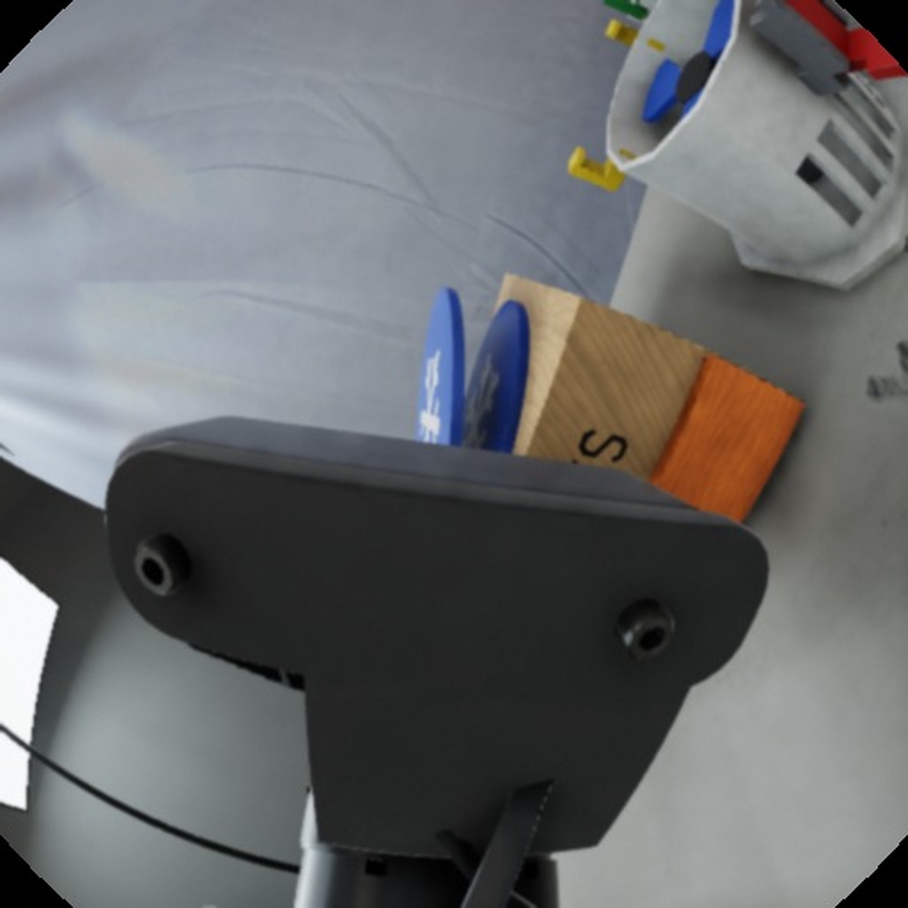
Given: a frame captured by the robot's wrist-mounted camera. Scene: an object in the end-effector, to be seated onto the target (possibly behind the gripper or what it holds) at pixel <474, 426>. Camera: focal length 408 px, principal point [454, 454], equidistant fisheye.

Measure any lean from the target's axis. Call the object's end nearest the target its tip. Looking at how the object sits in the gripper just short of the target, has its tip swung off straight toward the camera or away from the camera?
Its tip has swung 4° away from the camera.

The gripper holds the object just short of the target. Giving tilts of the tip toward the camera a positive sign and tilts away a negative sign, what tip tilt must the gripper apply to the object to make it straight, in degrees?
+4°

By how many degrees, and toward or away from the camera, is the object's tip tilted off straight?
4 degrees, away from the camera.

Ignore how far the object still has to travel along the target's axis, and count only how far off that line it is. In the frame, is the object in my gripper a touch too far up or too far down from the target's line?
down

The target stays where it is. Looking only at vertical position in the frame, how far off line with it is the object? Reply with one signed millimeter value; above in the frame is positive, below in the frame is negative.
-1.8 mm

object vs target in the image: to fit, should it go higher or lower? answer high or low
high

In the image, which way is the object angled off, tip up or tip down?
Tip up
